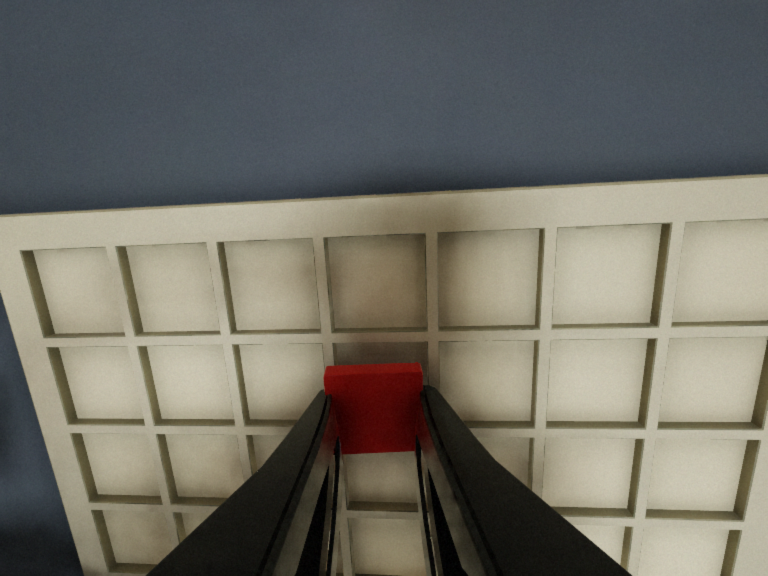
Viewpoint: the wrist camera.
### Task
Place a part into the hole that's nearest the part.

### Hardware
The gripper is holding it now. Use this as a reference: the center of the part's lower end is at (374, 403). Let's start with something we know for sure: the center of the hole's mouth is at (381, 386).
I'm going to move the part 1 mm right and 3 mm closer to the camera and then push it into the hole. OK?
No. Swing the part's rear end 8 degrees left and 4 degrees closer to the camera, pivoting on its leading end. Then make that move, and push it straight in.
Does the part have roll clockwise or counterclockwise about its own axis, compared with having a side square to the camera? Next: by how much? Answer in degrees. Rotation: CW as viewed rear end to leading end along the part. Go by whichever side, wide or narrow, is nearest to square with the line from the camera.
1 degree counterclockwise
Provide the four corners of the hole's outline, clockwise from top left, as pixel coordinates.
(333, 343), (427, 342), (429, 427), (339, 426)
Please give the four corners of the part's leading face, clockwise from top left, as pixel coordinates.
(325, 365), (420, 361), (419, 438), (331, 442)
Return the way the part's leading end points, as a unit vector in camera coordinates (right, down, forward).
[-0.04, -0.32, 0.95]
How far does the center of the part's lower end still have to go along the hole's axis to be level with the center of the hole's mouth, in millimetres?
5 mm
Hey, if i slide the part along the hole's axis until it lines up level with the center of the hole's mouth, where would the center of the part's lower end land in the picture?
(376, 393)
